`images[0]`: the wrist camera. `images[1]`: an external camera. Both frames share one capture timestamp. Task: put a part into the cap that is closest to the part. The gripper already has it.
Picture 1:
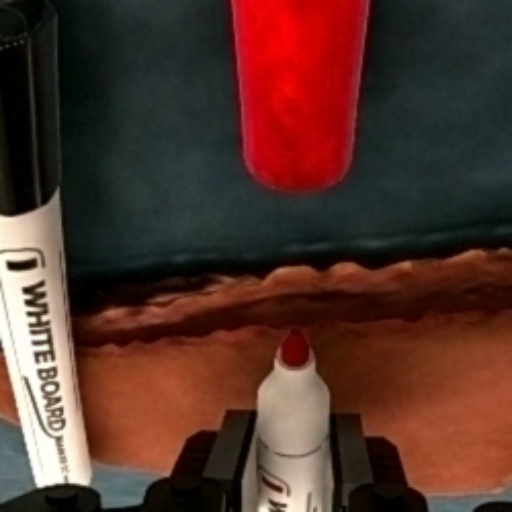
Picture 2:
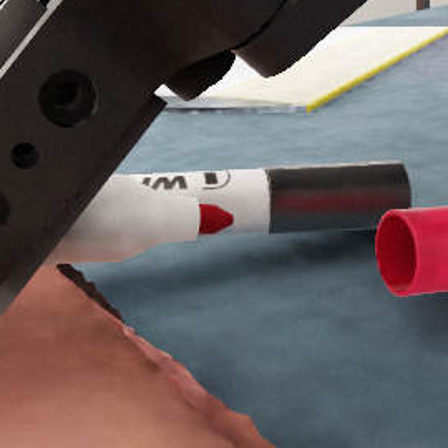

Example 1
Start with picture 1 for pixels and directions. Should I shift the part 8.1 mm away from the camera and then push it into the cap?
No. Tilt the part's rear end 5° away from the camera, pivoting on its leading end. Then make that move, and push it straight in.
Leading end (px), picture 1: (295,332)
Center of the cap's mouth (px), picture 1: (298,157)
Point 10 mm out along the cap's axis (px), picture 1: (297,209)
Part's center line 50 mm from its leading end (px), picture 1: (290,491)
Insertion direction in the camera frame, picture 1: [0.01, -0.61, -0.79]
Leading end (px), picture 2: (232,219)
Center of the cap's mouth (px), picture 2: (395,253)
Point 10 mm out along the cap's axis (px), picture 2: (342,258)
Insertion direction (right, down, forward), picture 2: [0.95, -0.05, 0.32]
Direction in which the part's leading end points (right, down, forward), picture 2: [0.94, 0.03, 0.33]
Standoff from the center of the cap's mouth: 29.3 mm
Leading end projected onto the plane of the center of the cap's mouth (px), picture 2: (400,207)
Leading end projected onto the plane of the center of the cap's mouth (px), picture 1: (298,196)
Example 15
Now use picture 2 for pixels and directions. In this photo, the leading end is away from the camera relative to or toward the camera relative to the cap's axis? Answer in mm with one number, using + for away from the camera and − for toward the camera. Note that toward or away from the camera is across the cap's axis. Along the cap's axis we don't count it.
-3.0
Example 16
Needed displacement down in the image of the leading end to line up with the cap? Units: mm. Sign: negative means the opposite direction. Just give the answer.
7.5
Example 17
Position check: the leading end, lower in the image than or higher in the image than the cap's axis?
Higher
